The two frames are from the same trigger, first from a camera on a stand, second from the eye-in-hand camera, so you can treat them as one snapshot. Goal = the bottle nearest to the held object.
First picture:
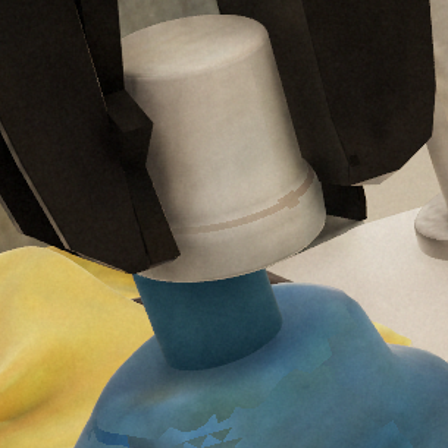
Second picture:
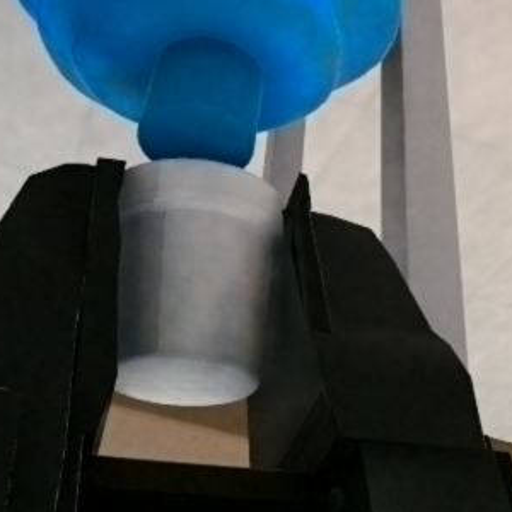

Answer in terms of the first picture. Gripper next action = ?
Swing the held object's rear end 8° left and 4° to the far side, pivoting on its leading end. Move the held object 3.9 mm left and 7.6 mm to the far side. Then slide it straight on.
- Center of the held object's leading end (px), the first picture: [220, 235]
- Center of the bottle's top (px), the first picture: [191, 250]
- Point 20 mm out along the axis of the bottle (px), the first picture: [137, 100]
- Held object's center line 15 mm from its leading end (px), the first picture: [197, 116]
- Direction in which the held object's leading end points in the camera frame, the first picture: [0.18, 0.88, 0.43]
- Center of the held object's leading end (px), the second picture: [191, 206]
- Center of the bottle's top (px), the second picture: [194, 145]
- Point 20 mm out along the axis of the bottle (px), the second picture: [169, 278]
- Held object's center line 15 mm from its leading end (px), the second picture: [184, 311]
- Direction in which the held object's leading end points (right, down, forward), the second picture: [0.05, -0.83, 0.56]
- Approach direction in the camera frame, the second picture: [0.14, -0.75, 0.65]
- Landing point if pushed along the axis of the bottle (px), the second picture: [194, 185]
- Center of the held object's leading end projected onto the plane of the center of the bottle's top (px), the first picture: [230, 261]
